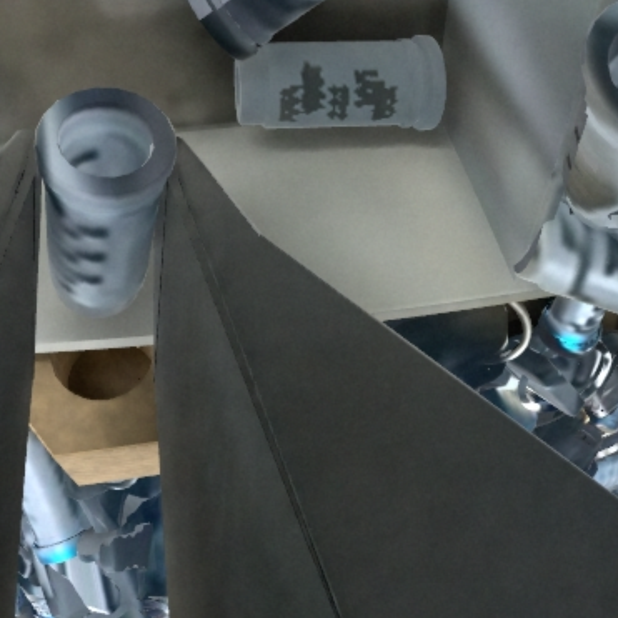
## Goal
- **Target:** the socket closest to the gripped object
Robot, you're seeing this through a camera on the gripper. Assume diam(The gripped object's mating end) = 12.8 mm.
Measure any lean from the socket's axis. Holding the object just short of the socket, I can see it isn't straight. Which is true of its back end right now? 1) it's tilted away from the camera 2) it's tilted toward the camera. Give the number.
1
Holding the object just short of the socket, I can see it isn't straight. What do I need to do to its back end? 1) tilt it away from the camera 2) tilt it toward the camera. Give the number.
2
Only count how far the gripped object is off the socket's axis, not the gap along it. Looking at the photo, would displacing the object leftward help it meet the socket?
Yes
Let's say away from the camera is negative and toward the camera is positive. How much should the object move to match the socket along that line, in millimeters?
+5.5 mm
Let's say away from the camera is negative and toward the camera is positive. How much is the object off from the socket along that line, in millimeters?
-5.5 mm
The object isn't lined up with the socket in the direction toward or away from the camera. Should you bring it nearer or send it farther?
Nearer
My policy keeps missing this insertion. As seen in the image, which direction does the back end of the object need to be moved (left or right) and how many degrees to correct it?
Left, 9 degrees
